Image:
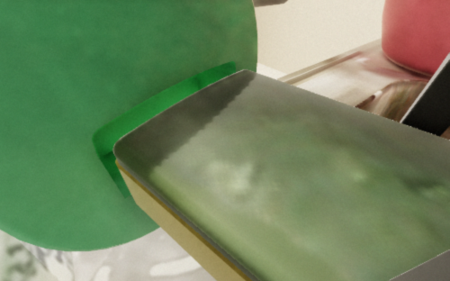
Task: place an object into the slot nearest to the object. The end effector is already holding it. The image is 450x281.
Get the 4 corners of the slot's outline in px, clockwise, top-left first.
[81, 129], [236, 54], [234, 112], [125, 198]

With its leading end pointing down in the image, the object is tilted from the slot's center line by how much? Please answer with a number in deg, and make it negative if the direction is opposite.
-3.4

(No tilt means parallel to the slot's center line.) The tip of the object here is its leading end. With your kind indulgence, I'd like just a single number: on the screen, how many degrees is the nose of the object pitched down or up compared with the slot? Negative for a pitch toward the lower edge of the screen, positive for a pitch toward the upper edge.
+3.4°

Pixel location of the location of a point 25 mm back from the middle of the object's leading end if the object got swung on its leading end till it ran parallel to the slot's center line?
[249, 145]

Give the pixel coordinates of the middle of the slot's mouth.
[188, 117]

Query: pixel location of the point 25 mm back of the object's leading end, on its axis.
[248, 149]

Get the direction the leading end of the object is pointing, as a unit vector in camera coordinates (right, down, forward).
[-0.79, -0.45, 0.41]

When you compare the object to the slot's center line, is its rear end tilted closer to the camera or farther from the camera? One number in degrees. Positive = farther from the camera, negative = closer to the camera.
2.9

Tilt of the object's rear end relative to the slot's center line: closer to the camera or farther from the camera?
Farther

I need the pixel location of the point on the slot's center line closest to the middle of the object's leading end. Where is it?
[199, 122]

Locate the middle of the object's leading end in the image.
[195, 120]

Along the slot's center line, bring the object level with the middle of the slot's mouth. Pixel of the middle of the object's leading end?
[184, 114]

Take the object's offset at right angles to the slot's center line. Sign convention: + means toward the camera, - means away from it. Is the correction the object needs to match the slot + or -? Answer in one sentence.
The correction is -.

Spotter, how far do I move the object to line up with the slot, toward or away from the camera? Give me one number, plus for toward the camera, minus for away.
-3 mm

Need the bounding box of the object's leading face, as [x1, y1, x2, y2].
[102, 63, 243, 194]
